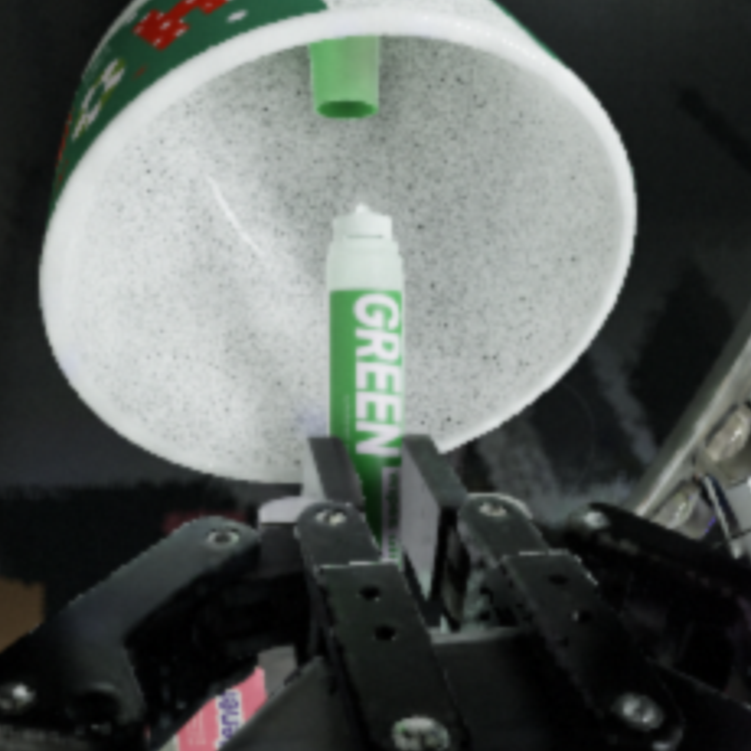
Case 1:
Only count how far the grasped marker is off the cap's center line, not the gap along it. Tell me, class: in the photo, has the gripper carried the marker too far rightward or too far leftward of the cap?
It has carried it too far rightward.
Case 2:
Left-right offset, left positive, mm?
-3.6 mm
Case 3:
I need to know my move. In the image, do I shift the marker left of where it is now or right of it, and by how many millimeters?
Left of it, 3.6 mm
